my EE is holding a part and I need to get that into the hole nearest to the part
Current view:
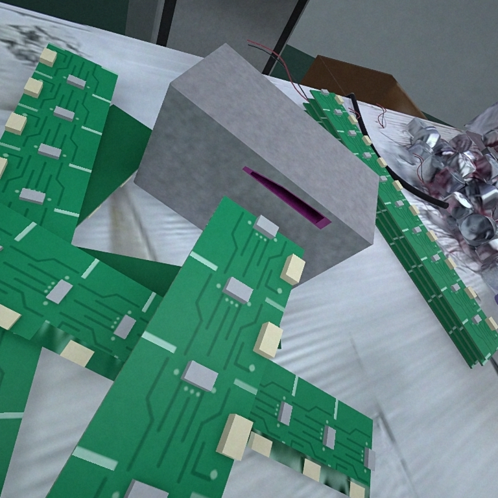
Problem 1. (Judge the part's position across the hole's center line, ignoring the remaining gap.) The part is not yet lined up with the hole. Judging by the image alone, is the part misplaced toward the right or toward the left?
Toward the left
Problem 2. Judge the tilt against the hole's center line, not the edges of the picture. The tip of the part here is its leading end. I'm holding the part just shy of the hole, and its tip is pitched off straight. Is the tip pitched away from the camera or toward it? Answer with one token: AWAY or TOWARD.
TOWARD
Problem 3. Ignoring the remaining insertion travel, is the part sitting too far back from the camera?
No.
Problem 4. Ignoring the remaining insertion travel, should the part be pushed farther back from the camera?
Yes.
